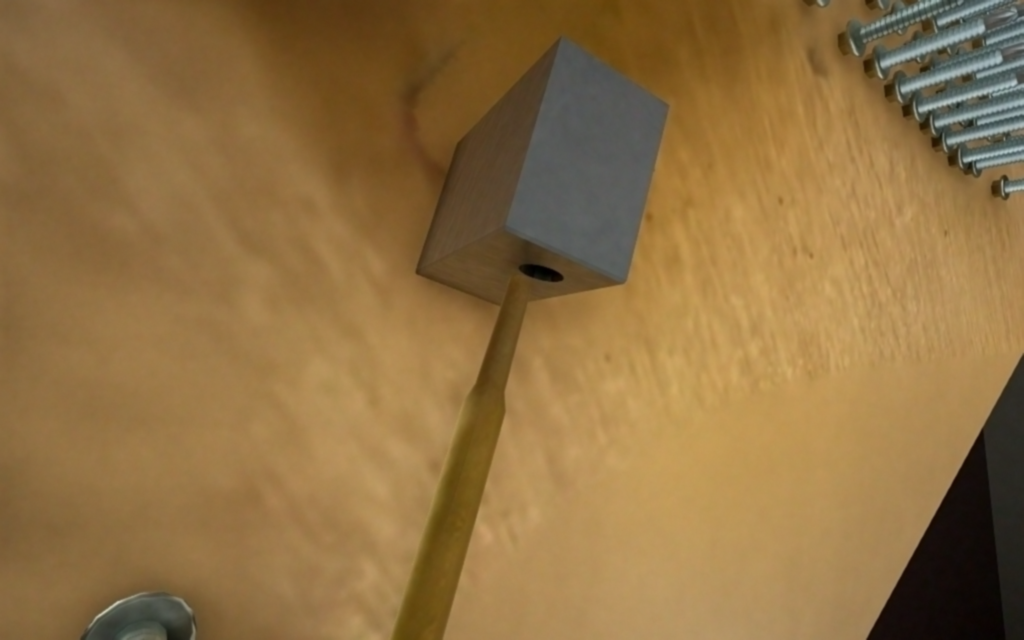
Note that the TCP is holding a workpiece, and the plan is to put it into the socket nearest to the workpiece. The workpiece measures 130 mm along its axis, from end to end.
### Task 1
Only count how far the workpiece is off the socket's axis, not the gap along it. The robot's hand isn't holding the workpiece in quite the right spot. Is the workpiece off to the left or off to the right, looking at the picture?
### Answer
It's off to the left.
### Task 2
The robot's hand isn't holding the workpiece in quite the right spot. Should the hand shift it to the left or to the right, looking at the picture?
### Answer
It should shift it to the right.
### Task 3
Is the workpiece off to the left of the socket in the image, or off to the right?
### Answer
It's off to the left.
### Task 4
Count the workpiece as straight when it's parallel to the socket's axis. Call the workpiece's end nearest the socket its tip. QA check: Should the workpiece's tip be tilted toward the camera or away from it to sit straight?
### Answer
The tip should be tilted 5° toward the camera.
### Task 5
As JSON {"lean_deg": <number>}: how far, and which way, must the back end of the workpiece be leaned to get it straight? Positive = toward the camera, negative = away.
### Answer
{"lean_deg": -5}
